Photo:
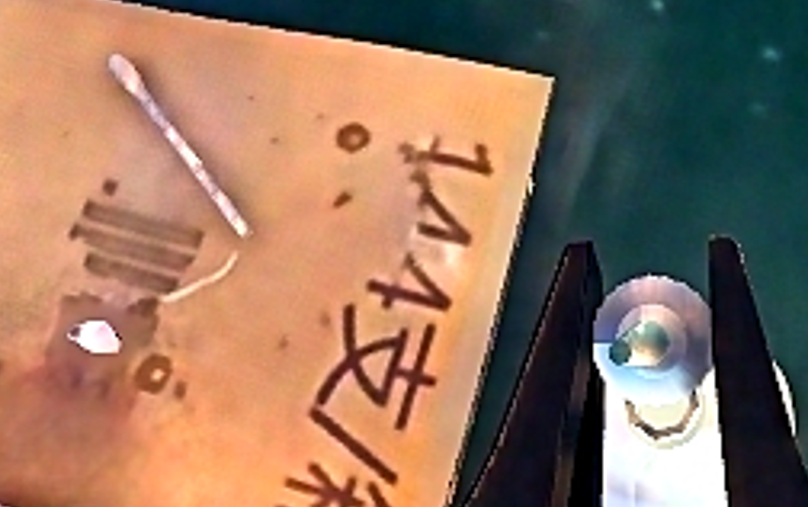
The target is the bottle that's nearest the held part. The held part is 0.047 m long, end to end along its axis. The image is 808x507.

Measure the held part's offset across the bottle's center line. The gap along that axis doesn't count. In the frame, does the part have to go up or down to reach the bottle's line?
It has to go down in the frame.
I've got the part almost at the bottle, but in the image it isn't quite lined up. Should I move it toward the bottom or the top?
bottom
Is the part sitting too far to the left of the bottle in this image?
No
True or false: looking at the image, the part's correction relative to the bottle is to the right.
False
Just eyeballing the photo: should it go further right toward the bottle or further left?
It should go further left.
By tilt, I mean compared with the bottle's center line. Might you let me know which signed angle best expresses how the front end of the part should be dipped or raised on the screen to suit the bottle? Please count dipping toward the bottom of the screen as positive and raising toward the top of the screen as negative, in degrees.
+11°
